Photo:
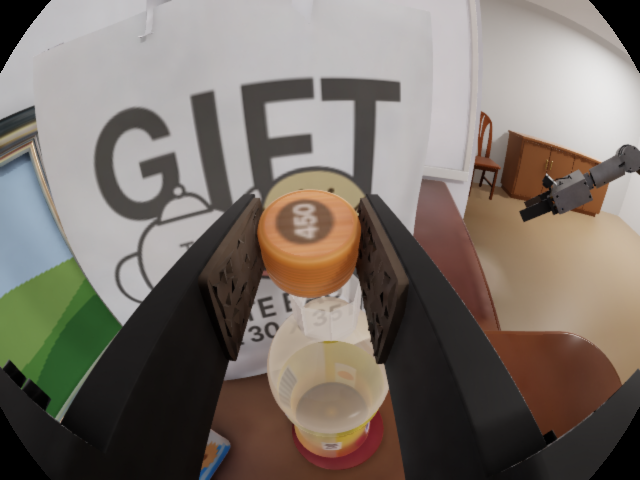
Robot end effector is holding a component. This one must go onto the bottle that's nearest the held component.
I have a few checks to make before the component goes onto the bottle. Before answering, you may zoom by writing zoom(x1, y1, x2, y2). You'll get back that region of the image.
zoom(210, 220, 390, 400)
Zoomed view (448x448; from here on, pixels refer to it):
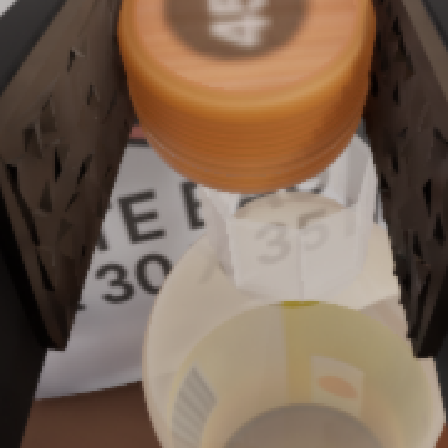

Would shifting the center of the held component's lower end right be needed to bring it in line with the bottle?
Yes

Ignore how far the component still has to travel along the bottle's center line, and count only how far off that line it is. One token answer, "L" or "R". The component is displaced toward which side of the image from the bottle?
L
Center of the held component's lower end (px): (249, 92)
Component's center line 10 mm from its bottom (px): (247, 47)
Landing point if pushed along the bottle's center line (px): (254, 146)

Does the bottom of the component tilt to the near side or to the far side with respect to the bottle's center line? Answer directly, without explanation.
Far side
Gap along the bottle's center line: 10.2 mm
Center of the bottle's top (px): (288, 167)
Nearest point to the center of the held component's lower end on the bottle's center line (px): (285, 112)
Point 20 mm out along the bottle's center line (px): (282, 51)
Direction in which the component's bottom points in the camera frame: [0.00, 0.63, 0.78]

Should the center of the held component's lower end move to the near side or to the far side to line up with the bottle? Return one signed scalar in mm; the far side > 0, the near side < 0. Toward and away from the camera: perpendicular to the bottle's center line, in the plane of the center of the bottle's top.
-5.0

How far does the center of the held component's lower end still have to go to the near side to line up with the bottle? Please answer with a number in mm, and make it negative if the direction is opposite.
+5.0

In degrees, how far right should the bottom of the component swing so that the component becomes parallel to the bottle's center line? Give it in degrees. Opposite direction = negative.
+2

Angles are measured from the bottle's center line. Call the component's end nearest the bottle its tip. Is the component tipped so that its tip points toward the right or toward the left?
Its tip points toward the left.
